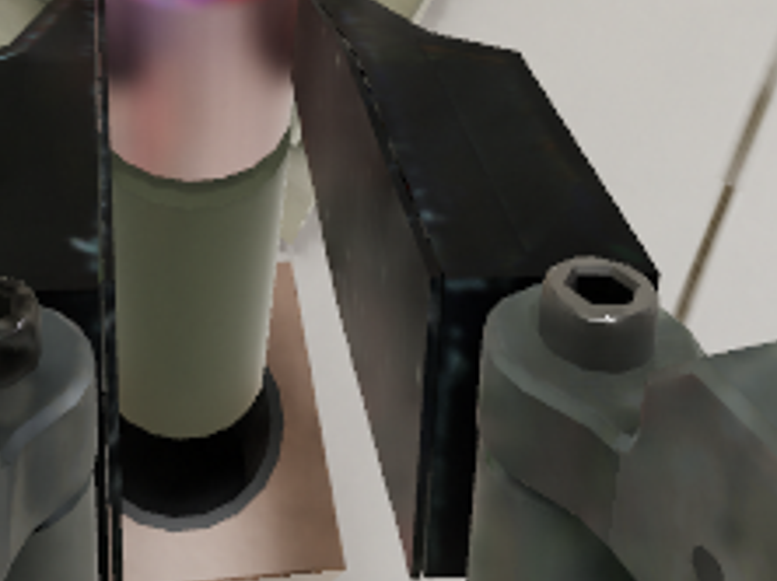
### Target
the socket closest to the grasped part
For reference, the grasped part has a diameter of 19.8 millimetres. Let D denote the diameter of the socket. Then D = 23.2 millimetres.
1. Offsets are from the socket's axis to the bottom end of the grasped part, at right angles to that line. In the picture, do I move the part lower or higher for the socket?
Move it lower in the picture.

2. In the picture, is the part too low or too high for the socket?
It's too high in the picture.

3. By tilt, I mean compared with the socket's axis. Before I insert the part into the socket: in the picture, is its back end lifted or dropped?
Lifted

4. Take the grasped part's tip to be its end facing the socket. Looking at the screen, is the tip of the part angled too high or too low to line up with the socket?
Too low
